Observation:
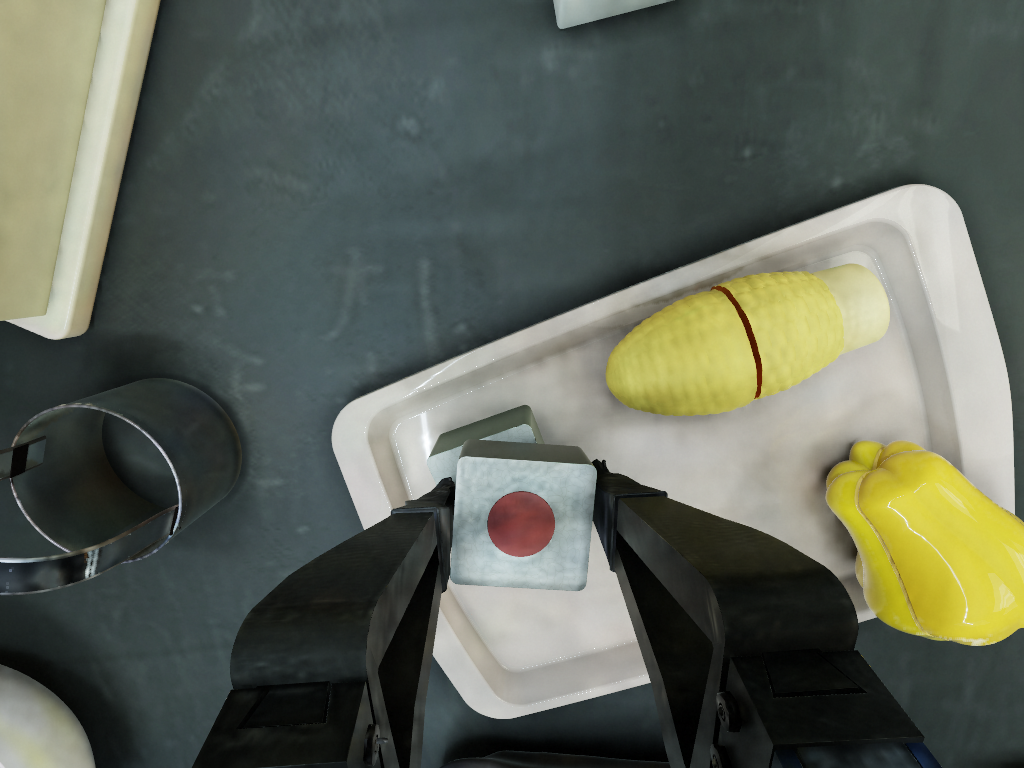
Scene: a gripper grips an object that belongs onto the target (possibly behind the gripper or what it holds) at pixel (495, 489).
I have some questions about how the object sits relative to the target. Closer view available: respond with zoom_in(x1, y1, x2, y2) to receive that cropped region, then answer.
zoom_in(370, 310, 690, 630)
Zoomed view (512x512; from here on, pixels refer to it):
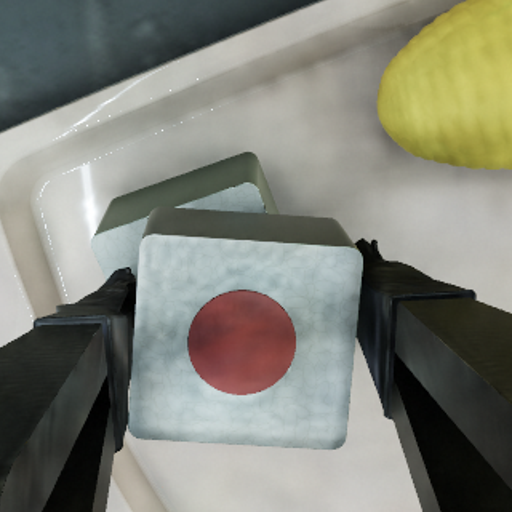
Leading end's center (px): [239, 300]
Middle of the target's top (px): [201, 286]
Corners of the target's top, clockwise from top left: [85, 238], [255, 180], [314, 333], [151, 384]
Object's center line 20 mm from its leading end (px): [244, 340]
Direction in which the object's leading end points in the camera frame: [-0.03, -0.11, 0.99]
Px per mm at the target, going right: 4.8
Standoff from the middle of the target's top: 7.7 mm
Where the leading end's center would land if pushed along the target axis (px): [239, 282]

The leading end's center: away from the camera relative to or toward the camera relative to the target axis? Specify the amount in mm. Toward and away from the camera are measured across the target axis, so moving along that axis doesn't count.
Toward, 1.8 mm

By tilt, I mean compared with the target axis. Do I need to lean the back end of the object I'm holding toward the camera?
No.

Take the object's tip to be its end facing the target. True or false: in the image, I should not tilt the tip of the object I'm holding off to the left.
True

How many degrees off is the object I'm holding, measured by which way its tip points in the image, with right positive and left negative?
-3°

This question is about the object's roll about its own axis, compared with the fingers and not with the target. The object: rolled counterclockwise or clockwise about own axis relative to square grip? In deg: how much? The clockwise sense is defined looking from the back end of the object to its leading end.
Clockwise, 7°

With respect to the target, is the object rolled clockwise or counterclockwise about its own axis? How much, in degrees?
Clockwise, 25°
